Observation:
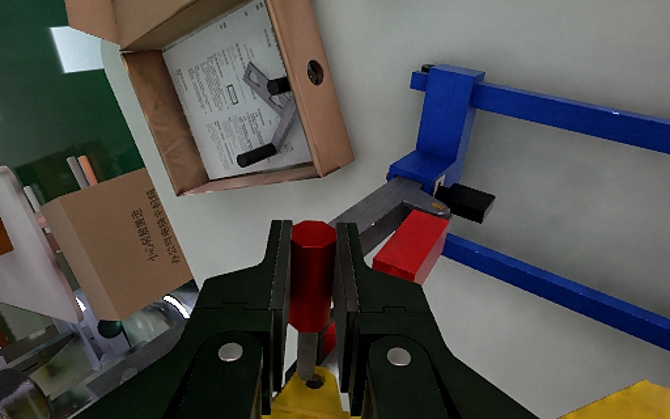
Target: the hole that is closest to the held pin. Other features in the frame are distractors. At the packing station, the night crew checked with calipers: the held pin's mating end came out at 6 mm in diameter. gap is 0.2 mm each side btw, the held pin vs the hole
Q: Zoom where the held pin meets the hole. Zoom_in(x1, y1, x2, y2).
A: zoom_in(200, 249, 370, 419)
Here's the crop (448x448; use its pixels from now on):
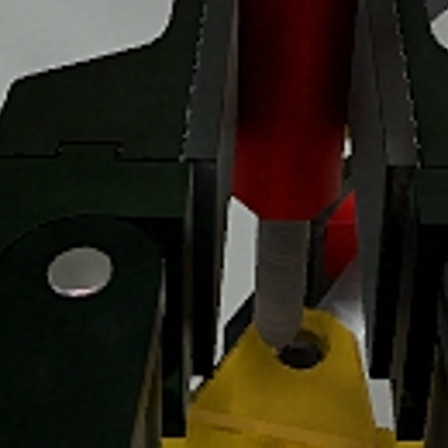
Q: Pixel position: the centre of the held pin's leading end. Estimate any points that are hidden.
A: x=277, y=332
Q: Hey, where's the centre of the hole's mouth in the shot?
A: x=300, y=346
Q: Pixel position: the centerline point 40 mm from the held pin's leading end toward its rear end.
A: x=290, y=84
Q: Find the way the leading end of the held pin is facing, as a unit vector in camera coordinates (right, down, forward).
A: [-0.07, 0.85, 0.53]
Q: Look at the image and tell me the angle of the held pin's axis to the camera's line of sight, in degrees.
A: 37°
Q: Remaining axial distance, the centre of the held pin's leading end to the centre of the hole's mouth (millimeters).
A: 11.3 mm
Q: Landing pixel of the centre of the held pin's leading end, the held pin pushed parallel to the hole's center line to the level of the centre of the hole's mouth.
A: x=273, y=393
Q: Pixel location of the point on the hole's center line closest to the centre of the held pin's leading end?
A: x=305, y=286
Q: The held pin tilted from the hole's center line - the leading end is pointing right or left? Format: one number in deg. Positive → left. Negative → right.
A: -1
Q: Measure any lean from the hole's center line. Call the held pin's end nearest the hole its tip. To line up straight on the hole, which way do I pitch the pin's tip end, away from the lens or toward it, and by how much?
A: Toward the lens, 3°
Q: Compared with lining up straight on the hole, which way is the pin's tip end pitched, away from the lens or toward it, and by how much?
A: Away from the lens, 3°
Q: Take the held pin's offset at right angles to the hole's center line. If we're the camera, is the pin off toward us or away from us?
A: toward us
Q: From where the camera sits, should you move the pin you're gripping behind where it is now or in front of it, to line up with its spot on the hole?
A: Behind
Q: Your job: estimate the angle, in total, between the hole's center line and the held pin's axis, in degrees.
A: 3°
